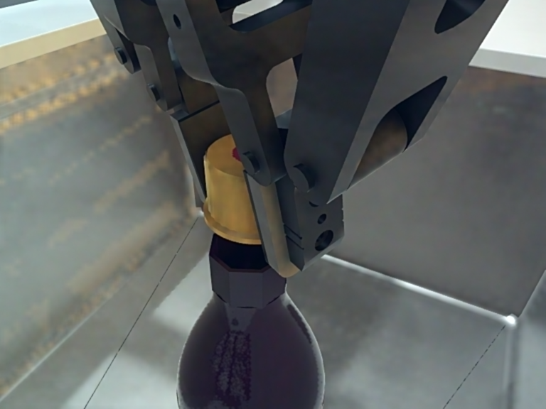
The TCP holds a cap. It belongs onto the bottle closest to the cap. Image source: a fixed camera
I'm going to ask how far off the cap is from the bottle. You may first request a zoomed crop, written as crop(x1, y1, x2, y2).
crop(180, 170, 350, 340)
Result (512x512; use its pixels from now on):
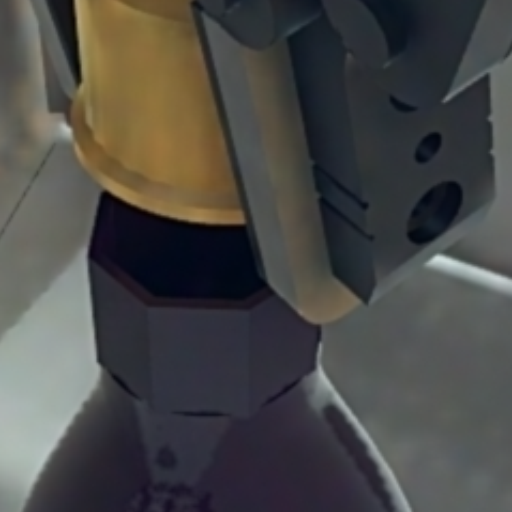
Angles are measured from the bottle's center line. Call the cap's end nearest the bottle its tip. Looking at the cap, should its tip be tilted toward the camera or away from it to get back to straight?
away
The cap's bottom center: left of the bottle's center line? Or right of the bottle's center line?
Right
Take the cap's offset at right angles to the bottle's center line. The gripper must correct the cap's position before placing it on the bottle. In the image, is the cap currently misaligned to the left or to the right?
To the right
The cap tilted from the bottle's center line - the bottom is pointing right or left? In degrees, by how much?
Right, 0.3 deg
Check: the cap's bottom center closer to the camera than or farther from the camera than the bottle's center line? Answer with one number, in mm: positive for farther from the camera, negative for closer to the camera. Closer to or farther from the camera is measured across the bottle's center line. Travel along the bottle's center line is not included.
2.1
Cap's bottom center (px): (234,119)
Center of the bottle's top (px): (206,227)
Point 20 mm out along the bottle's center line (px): (203,74)
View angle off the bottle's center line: 48.1 deg
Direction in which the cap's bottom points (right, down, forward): [-0.01, 0.82, 0.57]
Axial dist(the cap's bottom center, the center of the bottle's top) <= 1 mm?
No
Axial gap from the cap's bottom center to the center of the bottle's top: 12.7 mm
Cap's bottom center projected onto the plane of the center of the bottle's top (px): (234,213)
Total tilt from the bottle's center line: 1.5 deg
